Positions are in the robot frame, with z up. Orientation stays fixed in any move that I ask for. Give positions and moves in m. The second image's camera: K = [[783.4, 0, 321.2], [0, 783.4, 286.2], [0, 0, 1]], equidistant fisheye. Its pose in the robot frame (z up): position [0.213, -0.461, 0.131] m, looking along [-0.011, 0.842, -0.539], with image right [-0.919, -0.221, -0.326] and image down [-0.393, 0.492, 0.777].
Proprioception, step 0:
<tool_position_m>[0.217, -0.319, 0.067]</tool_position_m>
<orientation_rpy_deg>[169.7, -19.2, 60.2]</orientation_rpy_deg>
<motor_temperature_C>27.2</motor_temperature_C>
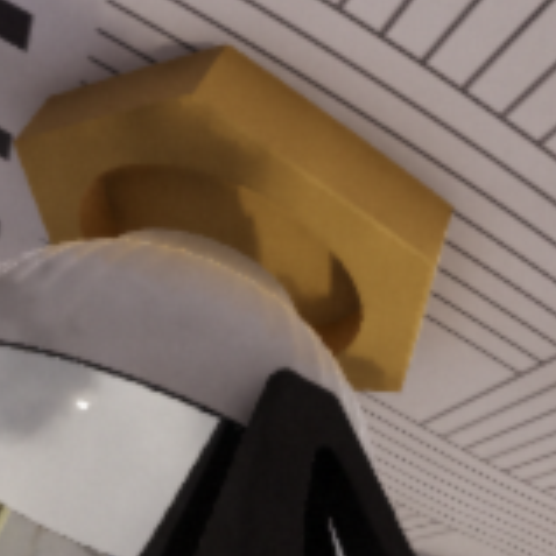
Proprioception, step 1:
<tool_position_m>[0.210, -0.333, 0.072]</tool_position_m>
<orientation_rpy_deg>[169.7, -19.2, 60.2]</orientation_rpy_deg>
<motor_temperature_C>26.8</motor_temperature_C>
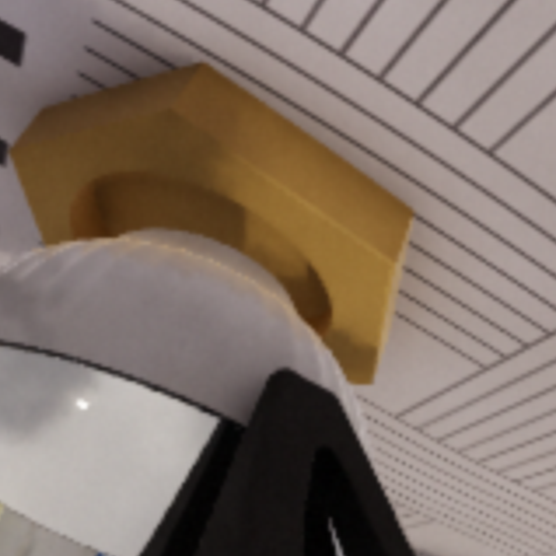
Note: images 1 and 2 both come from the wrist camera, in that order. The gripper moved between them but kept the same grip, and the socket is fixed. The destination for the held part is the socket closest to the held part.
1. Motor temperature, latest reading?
26.8 C

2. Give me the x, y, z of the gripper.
[0.210, -0.333, 0.072]
